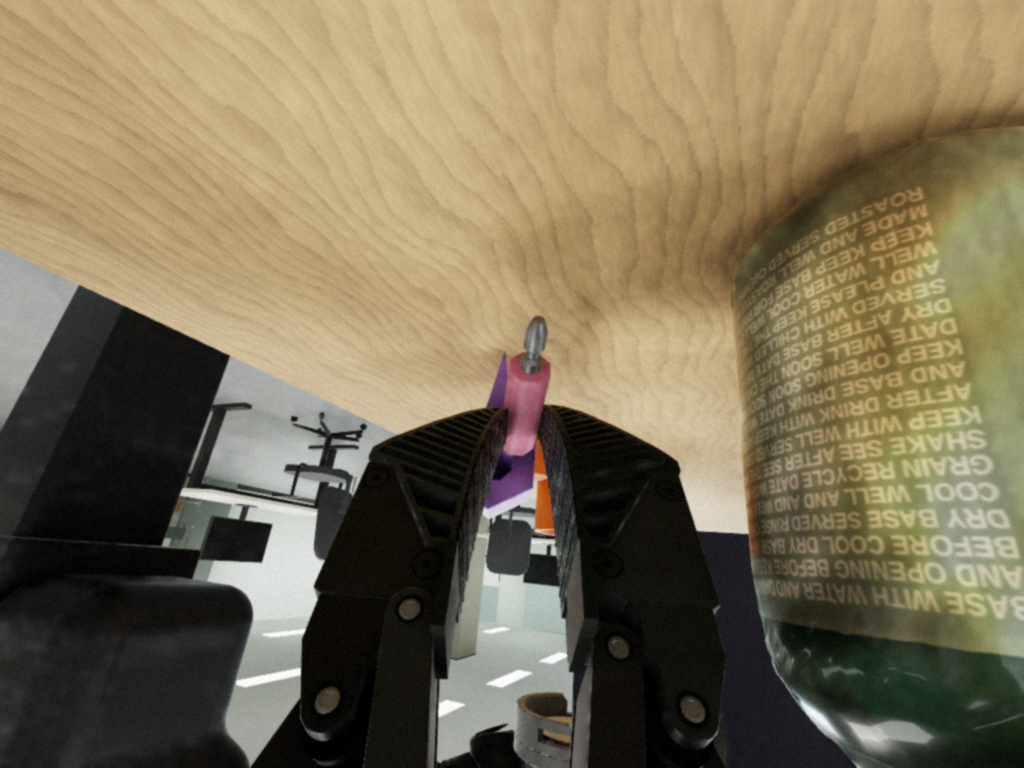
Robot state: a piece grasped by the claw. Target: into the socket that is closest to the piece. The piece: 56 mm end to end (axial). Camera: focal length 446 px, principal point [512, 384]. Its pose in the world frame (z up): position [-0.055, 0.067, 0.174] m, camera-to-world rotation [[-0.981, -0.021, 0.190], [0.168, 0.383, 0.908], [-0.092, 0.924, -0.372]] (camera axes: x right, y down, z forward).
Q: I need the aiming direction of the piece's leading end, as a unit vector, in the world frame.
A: [0.22, 0.91, 0.34]

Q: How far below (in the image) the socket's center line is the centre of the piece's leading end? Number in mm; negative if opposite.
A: -5.9

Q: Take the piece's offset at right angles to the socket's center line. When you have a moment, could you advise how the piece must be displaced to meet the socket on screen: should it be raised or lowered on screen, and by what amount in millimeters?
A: Lowered, 5.9 mm

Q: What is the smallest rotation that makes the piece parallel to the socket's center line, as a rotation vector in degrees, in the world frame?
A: [-19, 4, 2]

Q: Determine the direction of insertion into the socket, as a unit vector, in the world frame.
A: [0.20, 0.98, 0.00]

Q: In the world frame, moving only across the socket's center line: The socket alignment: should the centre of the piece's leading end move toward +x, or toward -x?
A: +x

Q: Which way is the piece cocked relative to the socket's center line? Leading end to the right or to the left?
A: Left

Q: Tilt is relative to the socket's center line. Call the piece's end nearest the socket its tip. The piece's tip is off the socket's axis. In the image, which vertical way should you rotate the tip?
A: Up

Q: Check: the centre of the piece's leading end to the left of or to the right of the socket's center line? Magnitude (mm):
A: 8.1 mm right

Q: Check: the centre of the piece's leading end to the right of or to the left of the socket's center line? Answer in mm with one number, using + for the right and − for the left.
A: 8.1
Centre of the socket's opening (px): [493, 459]
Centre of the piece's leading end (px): [516, 441]
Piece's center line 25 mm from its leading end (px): [524, 395]
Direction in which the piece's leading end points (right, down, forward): [-0.10, 0.66, 0.75]

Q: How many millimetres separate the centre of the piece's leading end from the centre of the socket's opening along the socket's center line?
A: Hard to tell when looking along the axis: roughly 0 to 9 mm. A look from the side would settle it.
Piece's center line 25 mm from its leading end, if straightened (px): [520, 420]
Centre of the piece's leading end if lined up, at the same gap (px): [493, 457]
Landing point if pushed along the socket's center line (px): [516, 443]
